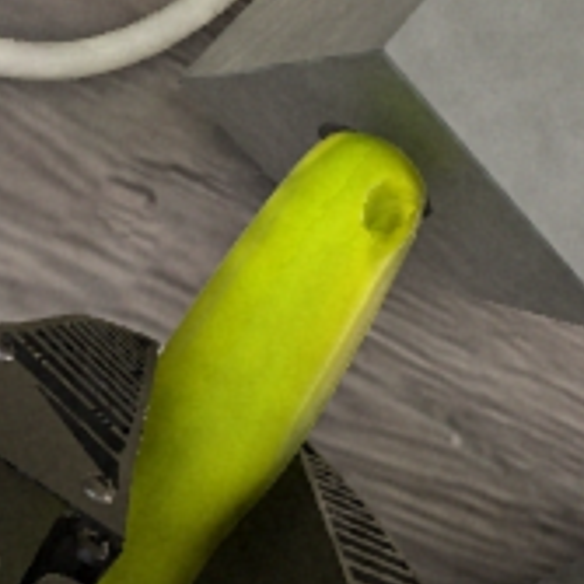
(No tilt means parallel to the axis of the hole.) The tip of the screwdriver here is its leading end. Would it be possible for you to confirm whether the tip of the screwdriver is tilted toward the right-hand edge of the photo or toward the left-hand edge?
It is tilted toward the left-hand edge.

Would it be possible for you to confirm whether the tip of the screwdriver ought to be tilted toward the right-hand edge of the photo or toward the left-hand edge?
It ought to be tilted toward the right-hand edge.

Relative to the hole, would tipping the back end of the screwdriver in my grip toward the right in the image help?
No

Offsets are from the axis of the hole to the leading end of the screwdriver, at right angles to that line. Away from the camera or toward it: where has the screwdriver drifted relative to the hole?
Toward it
